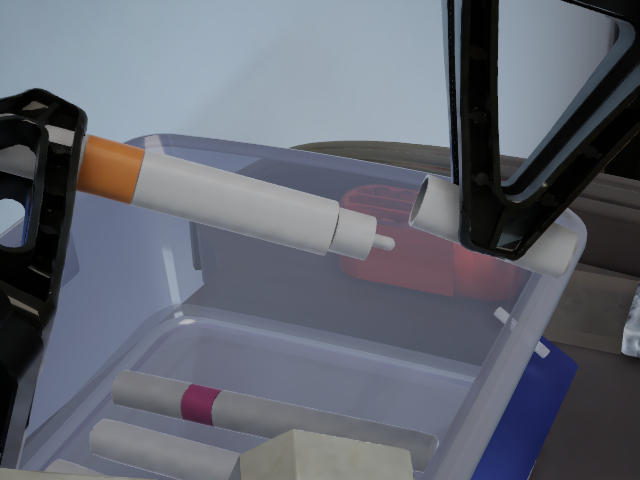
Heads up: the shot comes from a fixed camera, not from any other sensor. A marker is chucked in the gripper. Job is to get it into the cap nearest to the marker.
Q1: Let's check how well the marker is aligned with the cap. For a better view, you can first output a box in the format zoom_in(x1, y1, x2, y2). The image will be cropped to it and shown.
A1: zoom_in(210, 150, 430, 370)
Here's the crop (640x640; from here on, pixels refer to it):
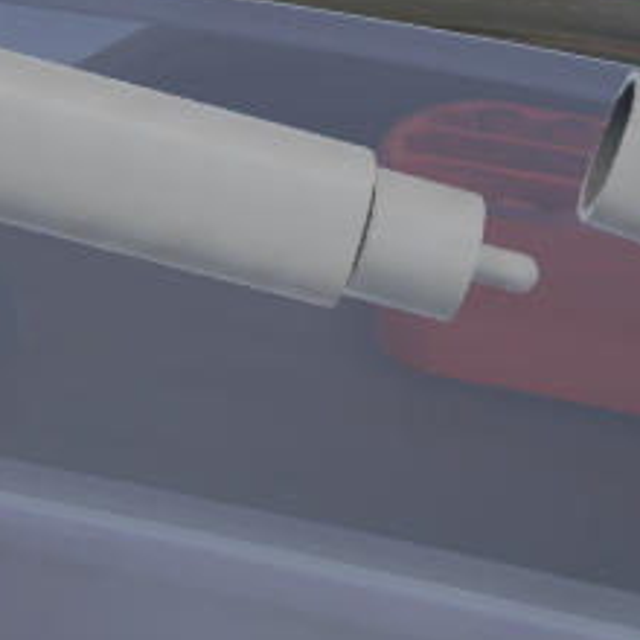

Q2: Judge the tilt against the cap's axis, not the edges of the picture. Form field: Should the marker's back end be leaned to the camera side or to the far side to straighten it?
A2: The back end should be leaned 6° to the far side.

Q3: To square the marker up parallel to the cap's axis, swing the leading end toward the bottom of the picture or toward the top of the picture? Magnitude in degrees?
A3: 5° down

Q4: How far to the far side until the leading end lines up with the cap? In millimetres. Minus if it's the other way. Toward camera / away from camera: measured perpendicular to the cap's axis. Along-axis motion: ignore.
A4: 1

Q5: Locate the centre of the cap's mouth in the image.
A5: (608, 145)

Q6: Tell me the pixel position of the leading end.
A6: (537, 277)

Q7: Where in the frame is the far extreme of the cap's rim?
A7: (599, 143)

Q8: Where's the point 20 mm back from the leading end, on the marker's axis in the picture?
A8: (295, 213)

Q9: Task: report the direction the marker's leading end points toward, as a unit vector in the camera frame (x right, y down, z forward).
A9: [0.95, 0.25, 0.18]

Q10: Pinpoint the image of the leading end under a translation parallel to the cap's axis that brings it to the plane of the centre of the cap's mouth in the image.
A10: (558, 285)

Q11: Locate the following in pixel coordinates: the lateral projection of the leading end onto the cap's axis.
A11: (587, 137)

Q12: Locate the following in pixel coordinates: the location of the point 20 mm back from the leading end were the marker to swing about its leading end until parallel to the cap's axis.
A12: (300, 189)

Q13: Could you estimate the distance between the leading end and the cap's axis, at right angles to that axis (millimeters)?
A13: 12
